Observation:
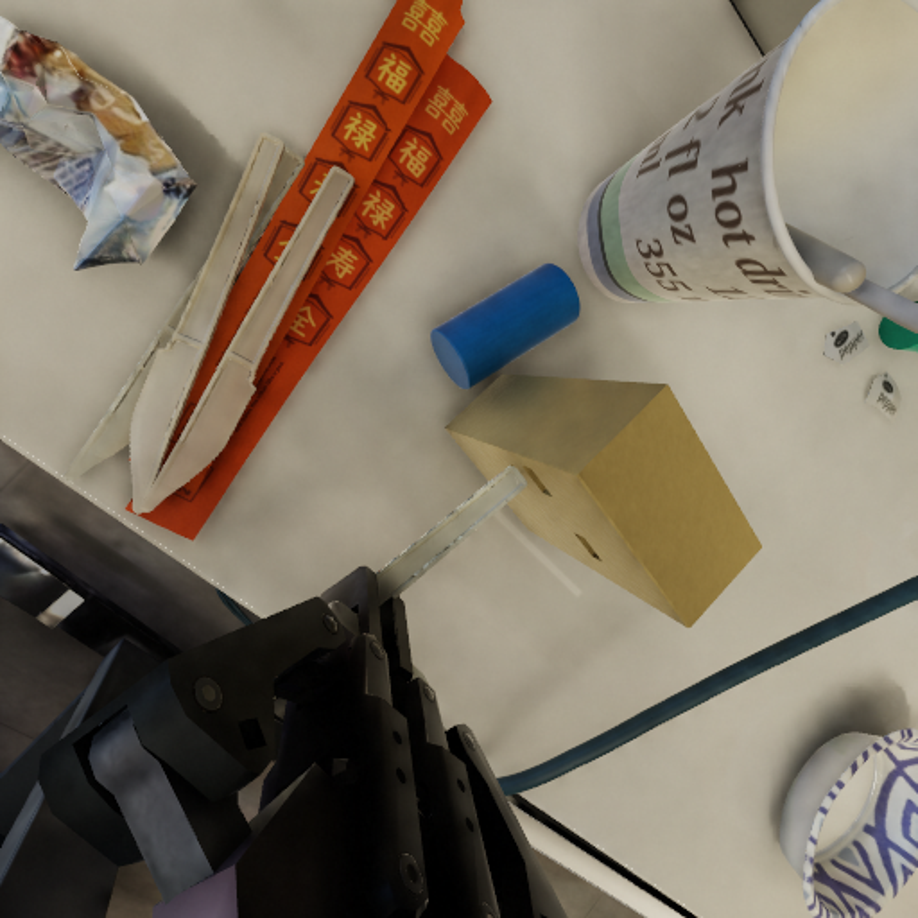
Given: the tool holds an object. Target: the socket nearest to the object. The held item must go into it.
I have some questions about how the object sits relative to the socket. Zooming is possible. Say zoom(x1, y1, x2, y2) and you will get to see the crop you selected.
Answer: zoom(430, 370, 610, 550)
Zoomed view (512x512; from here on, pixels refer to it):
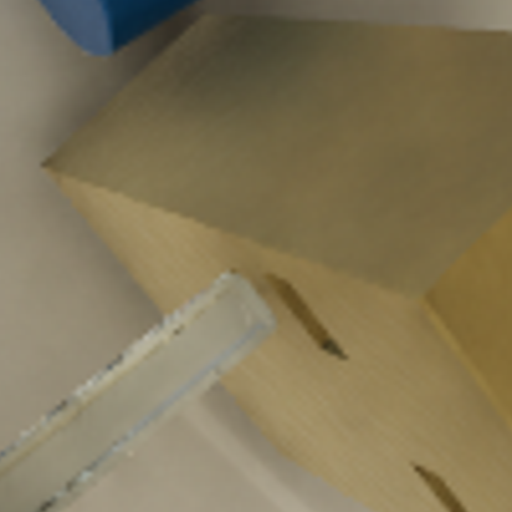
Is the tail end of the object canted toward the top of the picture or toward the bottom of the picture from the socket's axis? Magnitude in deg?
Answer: Up, 5°
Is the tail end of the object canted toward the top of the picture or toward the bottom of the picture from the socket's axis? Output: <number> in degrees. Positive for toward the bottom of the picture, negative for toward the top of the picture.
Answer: -5
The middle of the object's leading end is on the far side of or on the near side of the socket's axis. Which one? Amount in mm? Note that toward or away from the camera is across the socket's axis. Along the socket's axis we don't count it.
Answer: Unclear from this view: probably between 2 mm to the near side and 10 mm to the far side. I'd look again from closer, or from another side.
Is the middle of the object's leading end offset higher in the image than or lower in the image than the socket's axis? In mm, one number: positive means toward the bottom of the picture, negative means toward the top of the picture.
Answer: -6
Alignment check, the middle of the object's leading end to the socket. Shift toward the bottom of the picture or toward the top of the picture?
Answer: Down
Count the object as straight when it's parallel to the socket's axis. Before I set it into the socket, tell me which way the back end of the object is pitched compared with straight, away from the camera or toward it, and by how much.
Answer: Away from the camera by 10°
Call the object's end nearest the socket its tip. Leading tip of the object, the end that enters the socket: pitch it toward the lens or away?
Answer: Away
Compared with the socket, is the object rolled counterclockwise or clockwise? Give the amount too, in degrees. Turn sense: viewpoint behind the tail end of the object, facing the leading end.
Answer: Can't tell exactly from this view: somewhere between 1° counterclockwise and 31° counterclockwise. A closer look or another angle would help.
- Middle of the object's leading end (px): (257, 294)
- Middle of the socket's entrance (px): (304, 315)
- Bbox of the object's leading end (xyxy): [231, 264, 284, 325]
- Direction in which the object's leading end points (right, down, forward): [0.77, -0.64, -0.02]
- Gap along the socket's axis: 2 mm
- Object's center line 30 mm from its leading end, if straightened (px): (83, 463)
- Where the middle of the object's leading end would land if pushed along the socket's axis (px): (269, 284)
